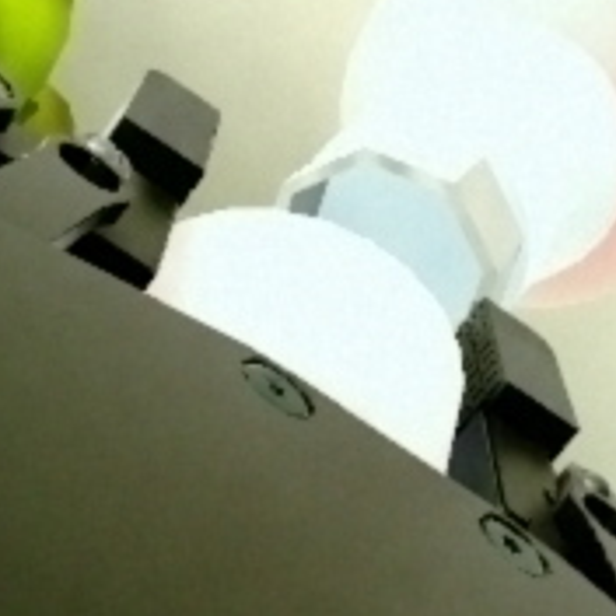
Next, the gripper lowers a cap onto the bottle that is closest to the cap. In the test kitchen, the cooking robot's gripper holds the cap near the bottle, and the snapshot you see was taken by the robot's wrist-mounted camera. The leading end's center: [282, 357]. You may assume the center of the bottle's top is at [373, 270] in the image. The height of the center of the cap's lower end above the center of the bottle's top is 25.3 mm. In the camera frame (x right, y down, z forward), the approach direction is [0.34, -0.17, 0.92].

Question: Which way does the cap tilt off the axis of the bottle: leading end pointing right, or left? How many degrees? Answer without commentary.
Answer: Left, 5 degrees
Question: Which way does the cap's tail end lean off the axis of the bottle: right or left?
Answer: Right
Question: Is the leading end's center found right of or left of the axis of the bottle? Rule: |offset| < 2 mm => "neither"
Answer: neither
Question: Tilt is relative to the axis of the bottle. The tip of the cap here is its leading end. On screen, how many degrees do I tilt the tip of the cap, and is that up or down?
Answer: 20°, down
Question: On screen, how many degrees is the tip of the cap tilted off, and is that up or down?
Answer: 20°, up
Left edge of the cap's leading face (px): [113, 345]
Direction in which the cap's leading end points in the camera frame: [0.24, -0.51, 0.83]
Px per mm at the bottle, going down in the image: 9.8
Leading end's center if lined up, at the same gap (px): [284, 358]
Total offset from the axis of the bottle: 0.000 m
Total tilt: 21 degrees
